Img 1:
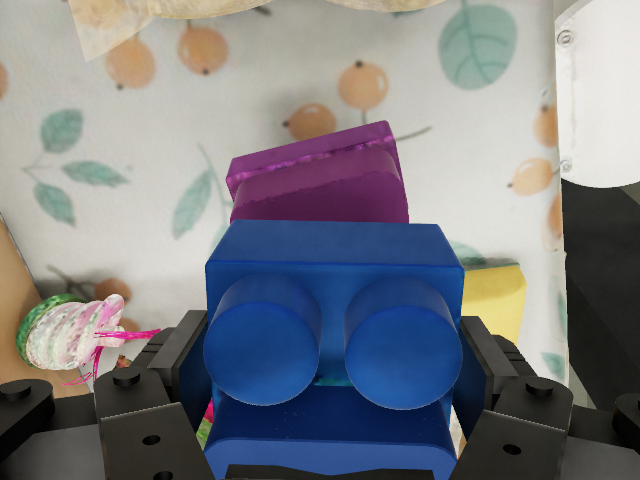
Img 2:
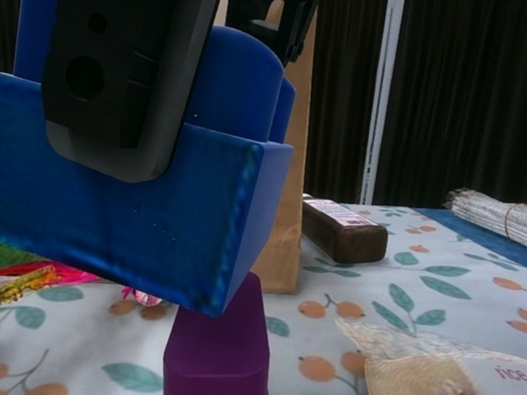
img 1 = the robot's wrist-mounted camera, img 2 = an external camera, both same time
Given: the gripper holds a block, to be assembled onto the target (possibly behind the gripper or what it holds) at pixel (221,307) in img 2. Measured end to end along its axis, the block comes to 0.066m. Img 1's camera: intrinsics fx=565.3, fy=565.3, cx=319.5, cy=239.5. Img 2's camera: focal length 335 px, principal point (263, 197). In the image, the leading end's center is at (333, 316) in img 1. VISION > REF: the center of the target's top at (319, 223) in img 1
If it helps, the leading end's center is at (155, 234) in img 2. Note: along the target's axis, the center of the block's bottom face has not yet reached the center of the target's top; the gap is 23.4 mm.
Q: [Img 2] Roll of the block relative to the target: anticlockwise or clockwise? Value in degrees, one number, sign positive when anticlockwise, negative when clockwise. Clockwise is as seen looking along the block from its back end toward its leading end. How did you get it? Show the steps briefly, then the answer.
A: Across its leading end, its midline runs from (65, 205) to (252, 266)
Matched to the target, that would run from (47, 211) to (254, 256)
So it's rolled about 15° clockwise
=> -15

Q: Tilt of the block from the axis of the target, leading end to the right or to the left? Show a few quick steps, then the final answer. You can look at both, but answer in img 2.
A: Leading end at (155, 234)
10 mm back along its center line: (161, 203)
If it were straight, that would be at (154, 202)
The difference has a component of 6.8 px to the right
At about 3.51 px/mm, that's 6.8 / 3.51 = 1.9 mm
Its back end leans asin(1.9 / 10) = 11° that way, so its leading end points to the left
=> left

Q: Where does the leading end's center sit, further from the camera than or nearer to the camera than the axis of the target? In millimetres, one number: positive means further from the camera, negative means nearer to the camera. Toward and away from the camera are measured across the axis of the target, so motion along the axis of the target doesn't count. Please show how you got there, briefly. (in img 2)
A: Img 2: leading end at (155, 234), target at (221, 307)
Img 1: leading end at (333, 316), target at (319, 223)
Let g be the gap along the axis, d the offset away from img 2's camera, and s the offset to the right in img 2
s ≈ -20.6 mm
In img 2 it looks 21.1 mm out along the axis: 0.86 g + 0.51 d + 0.05 s = 21.1
In img 1 it looks 3.0 mm across the axis (right is positive): -0.94 d - 0.34 s = 3.0
Solving: g = 23.2 mm, d = 4.3 mm
=> 4.3

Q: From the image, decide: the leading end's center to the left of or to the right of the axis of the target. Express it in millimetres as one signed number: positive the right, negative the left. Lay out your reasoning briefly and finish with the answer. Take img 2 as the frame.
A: Leading end at (155, 234), target at (221, 307)
Gap along the axis ≈ 23.4 mm
Pushed straight on, it lands at (155, 304)
Its miss has a component of 66.2 px to the left
Scale that way ≈ 3.22 px/mm
Offset = 66.2 / 3.22 = 20.6 mm
=> -20.6

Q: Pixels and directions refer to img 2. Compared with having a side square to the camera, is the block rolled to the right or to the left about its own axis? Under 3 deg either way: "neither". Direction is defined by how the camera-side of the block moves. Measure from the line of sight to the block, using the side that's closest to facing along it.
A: left
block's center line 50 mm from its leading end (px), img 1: (330, 412)
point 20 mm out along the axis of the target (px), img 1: (321, 254)
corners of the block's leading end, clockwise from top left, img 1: (230, 218), (441, 223), (425, 404), (237, 398)
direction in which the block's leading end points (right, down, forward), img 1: [0.03, -0.32, 0.95]
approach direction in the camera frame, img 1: [-0.02, -0.49, 0.87]
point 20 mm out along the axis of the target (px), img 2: (223, 249)
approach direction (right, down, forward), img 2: [-0.06, 0.97, 0.22]
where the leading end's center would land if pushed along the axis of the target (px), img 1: (330, 275)

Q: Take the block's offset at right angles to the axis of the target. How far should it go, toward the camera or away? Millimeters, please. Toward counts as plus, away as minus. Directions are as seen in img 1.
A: +20.9 mm

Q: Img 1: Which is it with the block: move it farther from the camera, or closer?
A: Move it closer to the camera, 20.9 mm.
